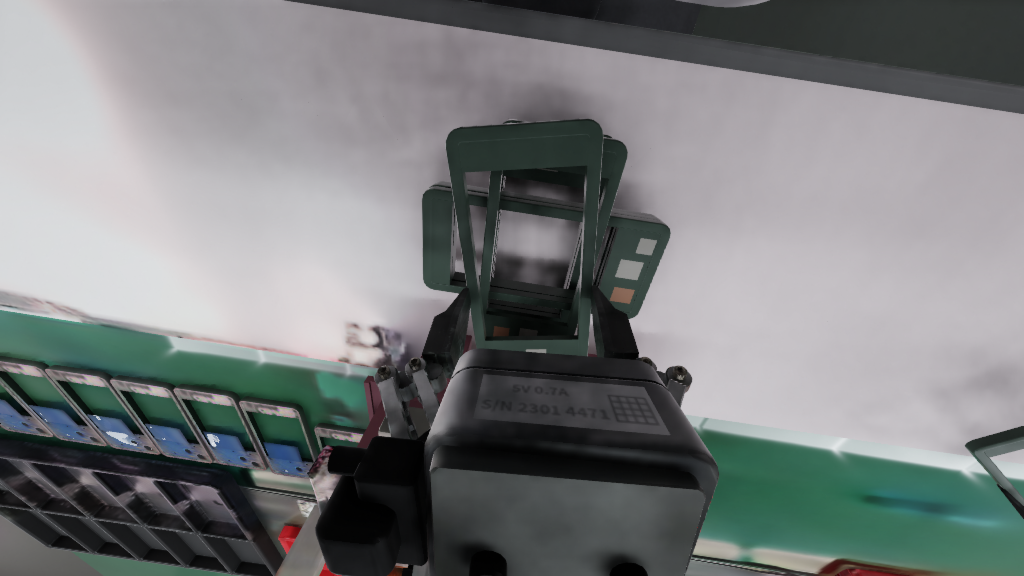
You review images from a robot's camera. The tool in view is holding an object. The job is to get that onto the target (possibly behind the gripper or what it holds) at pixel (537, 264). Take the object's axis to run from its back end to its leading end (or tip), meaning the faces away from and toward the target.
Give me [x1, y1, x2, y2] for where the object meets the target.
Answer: [230, 40, 690, 500]
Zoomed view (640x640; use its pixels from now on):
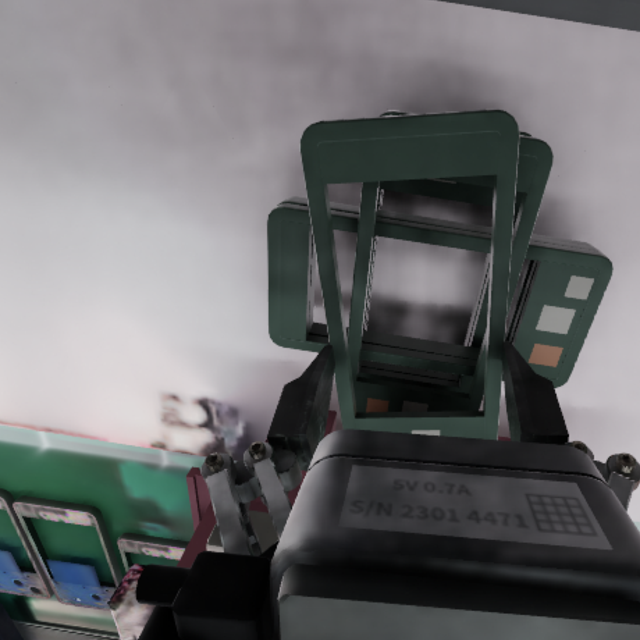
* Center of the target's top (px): [428, 312]
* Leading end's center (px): [415, 323]
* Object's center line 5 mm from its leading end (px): [415, 328]
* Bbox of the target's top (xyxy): [338, 111, 561, 448]
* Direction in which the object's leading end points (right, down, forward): [0.06, -0.50, 0.86]
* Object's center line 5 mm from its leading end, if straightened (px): [415, 328]
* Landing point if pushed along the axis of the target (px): [416, 303]
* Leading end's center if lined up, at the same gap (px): [427, 333]

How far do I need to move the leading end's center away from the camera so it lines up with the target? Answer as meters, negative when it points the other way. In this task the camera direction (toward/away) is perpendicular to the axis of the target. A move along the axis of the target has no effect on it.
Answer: +0.0049

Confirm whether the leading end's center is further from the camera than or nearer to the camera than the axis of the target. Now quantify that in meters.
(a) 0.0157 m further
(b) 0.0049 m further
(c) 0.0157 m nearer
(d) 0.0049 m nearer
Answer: d

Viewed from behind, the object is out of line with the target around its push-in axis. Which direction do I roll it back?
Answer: Clockwise

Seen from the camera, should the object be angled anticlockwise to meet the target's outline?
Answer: No

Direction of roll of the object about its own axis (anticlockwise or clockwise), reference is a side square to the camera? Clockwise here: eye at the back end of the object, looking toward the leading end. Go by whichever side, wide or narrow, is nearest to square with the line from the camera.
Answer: Anticlockwise

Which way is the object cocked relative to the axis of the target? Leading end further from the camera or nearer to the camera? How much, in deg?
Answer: Further, 0.3°

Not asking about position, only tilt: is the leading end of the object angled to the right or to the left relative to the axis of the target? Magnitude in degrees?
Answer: Left, 1.1°
